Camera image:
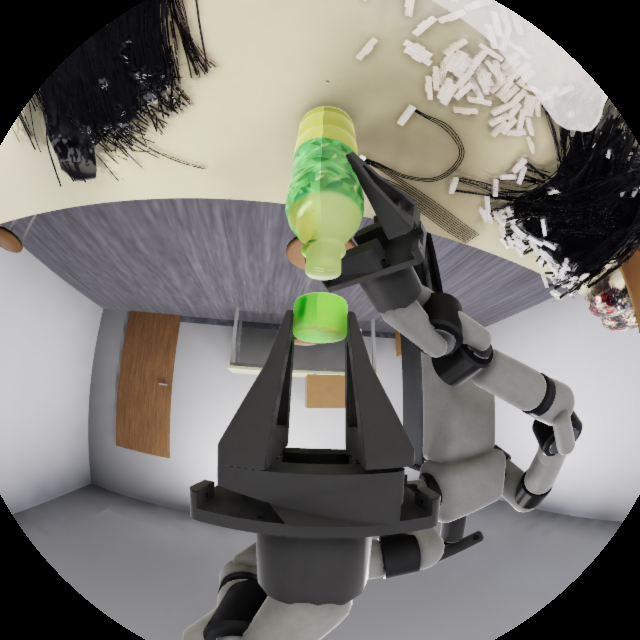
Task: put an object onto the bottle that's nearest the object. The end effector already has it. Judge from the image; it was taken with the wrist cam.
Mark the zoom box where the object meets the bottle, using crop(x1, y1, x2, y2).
crop(220, 190, 390, 360)
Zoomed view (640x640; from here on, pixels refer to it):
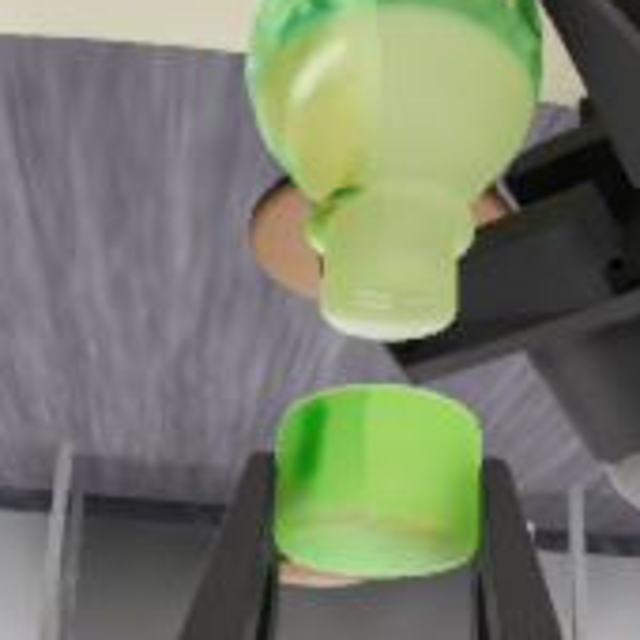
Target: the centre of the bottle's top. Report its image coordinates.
(388, 310)
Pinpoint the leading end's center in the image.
(379, 430)
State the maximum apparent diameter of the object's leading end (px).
201 px
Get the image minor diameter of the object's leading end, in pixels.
86 px
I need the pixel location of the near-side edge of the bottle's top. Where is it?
(388, 275)
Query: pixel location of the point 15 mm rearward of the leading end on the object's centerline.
(376, 525)
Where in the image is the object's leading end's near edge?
(380, 383)
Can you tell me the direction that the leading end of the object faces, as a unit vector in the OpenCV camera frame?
[0.03, -0.93, 0.37]
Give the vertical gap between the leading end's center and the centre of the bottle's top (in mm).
29.3 mm
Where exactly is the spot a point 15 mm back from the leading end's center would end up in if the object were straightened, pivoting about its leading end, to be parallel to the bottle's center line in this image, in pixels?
(378, 527)
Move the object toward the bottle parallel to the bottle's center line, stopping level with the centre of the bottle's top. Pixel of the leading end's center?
(382, 262)
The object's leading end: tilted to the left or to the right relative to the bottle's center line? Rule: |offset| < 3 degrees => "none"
none
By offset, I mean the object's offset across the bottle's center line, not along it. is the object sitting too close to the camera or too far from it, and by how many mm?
too close to the camera, 16.2 mm
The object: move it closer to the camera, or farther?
Farther
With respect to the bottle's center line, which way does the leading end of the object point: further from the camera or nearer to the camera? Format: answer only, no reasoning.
Further
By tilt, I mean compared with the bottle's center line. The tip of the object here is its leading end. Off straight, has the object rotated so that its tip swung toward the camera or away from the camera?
Away from the camera
